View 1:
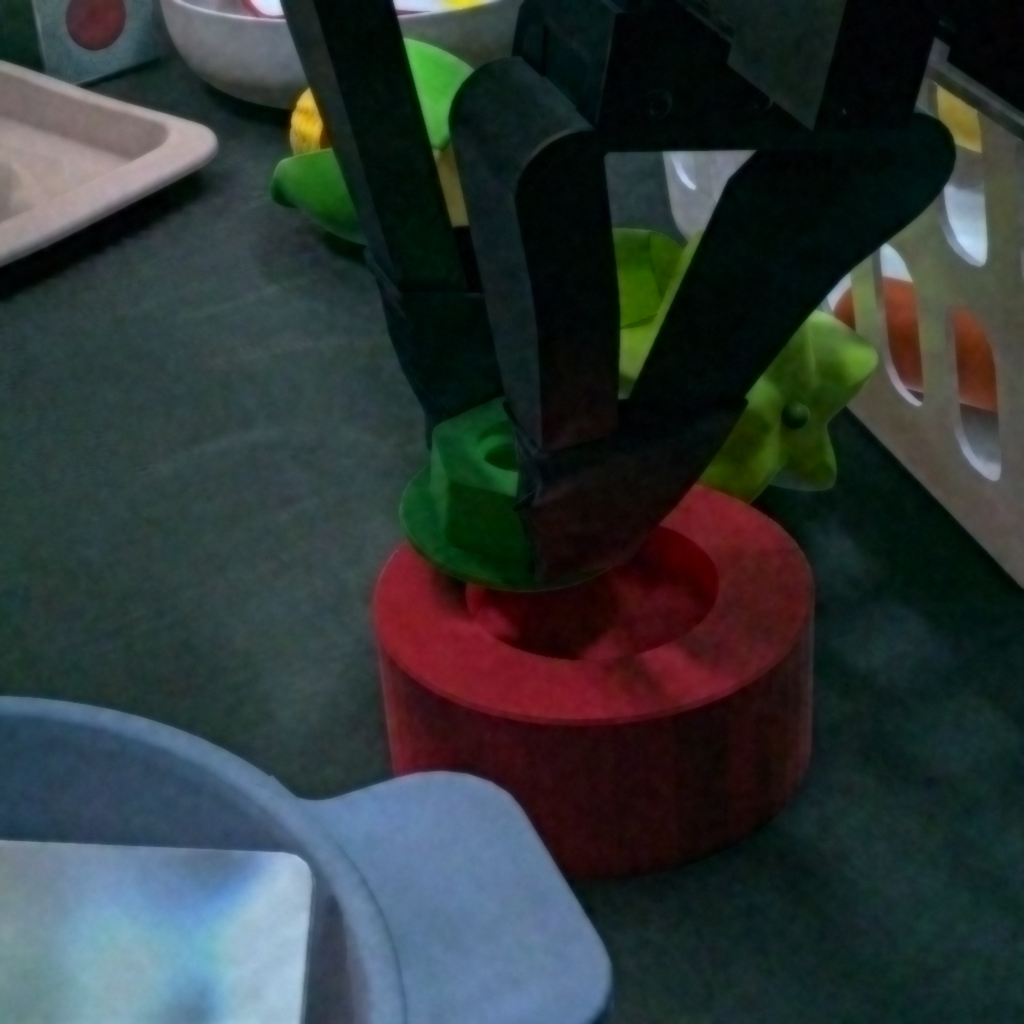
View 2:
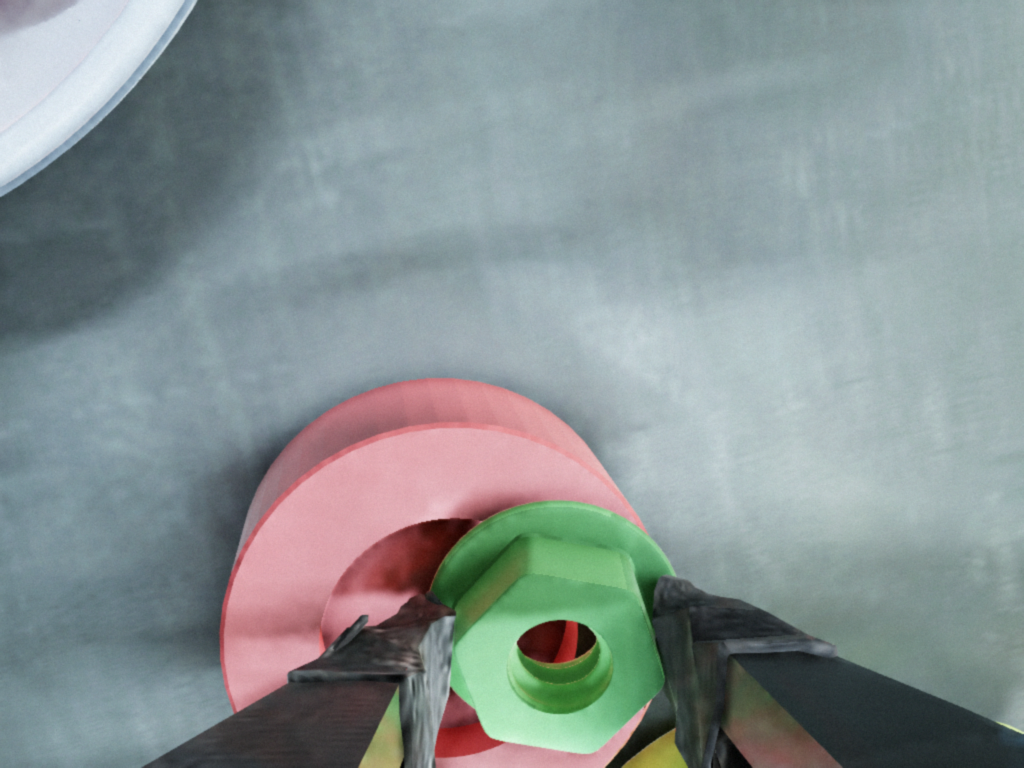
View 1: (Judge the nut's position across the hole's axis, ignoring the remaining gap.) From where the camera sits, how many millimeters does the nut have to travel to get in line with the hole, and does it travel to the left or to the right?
9.9 mm, to the right
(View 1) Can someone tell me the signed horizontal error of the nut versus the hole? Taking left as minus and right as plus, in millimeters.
-9.9 mm
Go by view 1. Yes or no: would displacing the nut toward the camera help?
Yes
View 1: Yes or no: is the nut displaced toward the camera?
No
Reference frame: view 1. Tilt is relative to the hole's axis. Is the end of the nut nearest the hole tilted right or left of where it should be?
left
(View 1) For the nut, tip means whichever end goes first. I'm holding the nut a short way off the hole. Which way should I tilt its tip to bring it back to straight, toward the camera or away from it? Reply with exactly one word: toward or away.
toward
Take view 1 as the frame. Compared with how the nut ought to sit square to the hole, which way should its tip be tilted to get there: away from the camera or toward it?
Toward it
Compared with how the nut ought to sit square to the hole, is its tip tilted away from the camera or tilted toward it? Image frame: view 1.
Away from the camera
